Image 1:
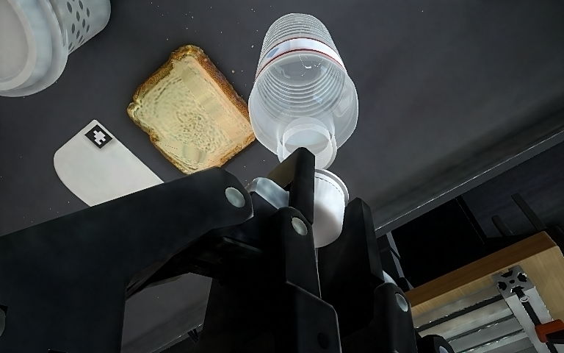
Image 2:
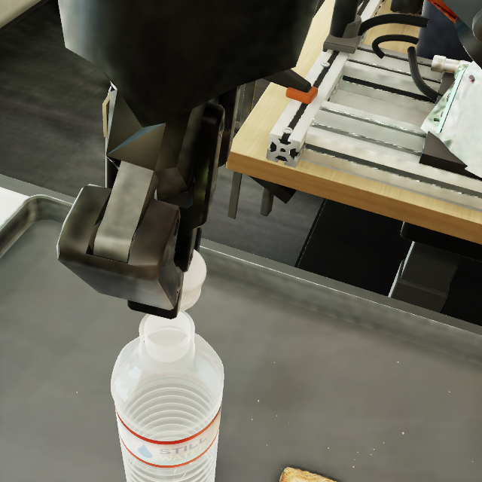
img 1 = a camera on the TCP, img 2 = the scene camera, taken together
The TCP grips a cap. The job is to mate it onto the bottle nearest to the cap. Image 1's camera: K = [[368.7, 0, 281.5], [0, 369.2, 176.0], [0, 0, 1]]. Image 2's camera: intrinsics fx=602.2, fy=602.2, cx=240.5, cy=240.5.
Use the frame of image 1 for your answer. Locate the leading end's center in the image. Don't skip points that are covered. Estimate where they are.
(312, 193)
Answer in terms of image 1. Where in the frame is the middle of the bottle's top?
(307, 152)
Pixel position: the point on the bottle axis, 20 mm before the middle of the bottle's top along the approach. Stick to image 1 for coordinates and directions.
(310, 177)
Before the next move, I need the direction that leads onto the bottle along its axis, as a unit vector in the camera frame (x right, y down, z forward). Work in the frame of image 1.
[0.00, -0.54, 0.84]
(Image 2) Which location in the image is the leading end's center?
(170, 286)
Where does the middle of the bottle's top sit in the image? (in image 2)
(167, 326)
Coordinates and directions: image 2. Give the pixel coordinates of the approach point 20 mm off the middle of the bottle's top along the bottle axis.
(166, 300)
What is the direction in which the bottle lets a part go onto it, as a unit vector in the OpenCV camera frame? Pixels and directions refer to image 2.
[-0.07, 0.70, 0.71]
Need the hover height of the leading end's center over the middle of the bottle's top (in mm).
28.2 mm
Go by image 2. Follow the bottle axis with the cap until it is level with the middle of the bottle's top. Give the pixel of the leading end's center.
(171, 324)
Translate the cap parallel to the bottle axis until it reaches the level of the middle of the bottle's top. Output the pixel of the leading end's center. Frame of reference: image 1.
(308, 156)
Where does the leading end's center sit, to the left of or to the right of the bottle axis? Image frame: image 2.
Right
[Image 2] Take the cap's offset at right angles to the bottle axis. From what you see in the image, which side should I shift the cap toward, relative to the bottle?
The left
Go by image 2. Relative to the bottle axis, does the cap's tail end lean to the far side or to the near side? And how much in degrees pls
Near side, 8°
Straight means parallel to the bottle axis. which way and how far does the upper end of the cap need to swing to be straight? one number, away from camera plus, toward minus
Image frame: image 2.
+8°
